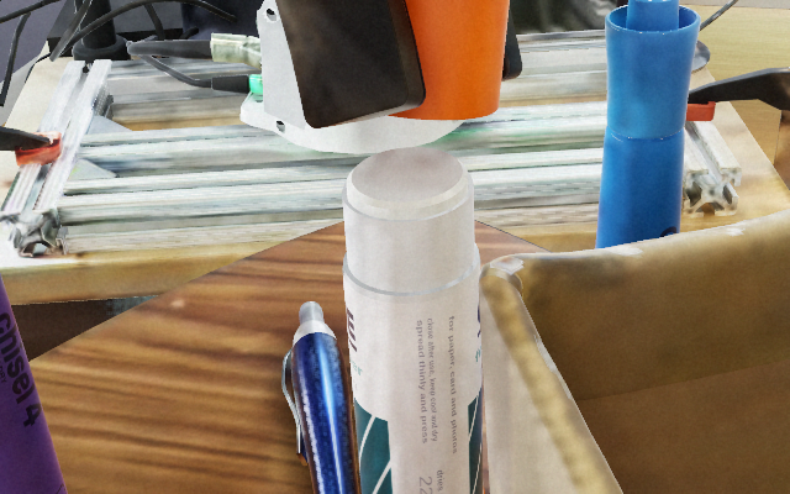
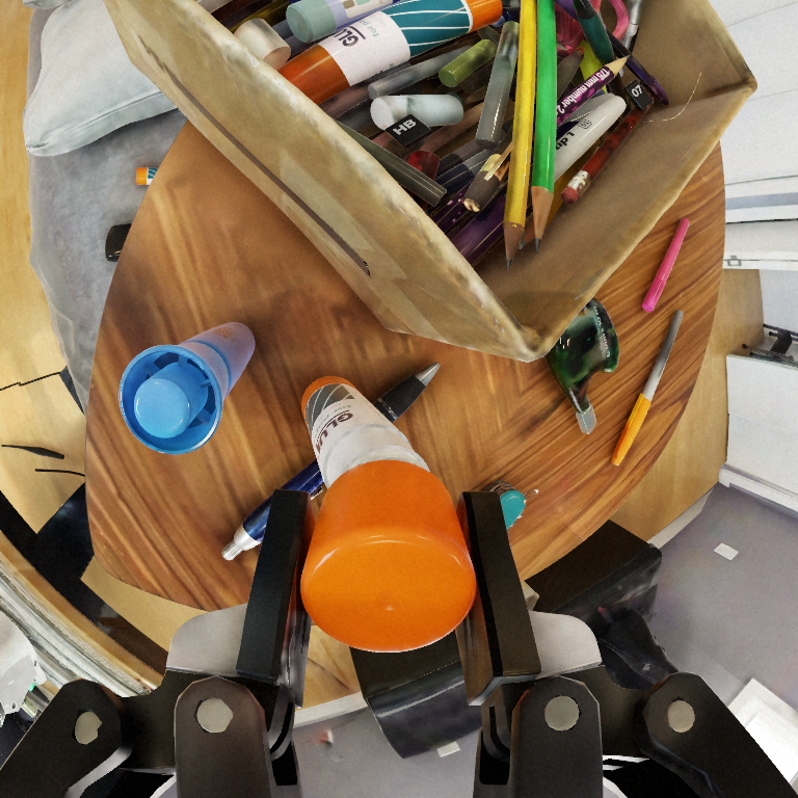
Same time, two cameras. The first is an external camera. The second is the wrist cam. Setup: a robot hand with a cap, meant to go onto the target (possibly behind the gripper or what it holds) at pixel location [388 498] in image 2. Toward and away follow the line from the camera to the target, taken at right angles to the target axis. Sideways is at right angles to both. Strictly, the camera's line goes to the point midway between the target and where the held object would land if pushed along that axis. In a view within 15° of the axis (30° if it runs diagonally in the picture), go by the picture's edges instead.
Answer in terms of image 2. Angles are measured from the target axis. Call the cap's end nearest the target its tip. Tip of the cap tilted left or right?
Right
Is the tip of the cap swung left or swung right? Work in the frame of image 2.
It's swung right.
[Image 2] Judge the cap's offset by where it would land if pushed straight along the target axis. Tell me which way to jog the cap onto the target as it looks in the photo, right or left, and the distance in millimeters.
Right, 3 millimeters
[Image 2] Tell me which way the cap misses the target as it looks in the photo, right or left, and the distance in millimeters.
Left, 3 millimeters
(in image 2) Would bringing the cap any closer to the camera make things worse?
Yes
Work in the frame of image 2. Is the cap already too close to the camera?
Yes
